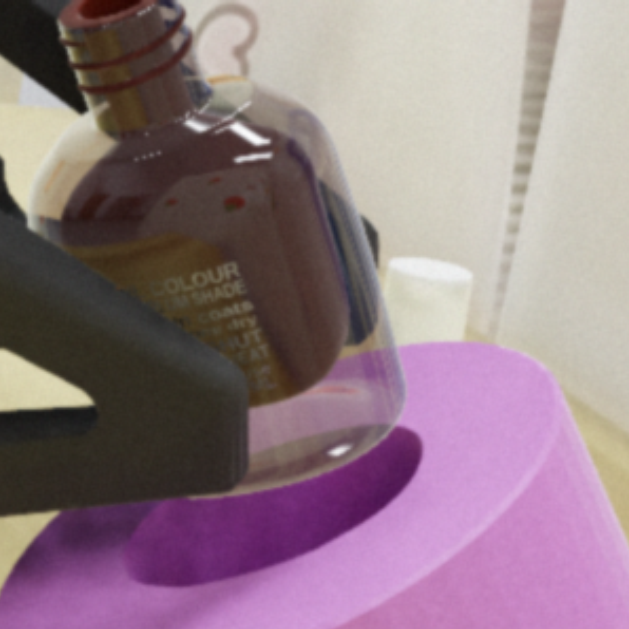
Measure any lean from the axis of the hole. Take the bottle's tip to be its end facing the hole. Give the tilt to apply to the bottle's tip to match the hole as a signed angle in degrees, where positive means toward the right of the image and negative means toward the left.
+5°

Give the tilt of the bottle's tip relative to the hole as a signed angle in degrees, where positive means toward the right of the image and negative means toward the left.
-5°

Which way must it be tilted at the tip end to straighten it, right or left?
right

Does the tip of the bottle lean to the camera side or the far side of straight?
It leans to the far side, by 4°.

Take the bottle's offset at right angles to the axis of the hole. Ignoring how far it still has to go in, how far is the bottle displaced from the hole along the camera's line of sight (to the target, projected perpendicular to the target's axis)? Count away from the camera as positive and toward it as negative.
-2.9 mm

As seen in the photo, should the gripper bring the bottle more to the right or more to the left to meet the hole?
It should bring it more to the left.

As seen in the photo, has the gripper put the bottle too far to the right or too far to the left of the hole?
It has put it too far to the right.

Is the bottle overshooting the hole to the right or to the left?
right
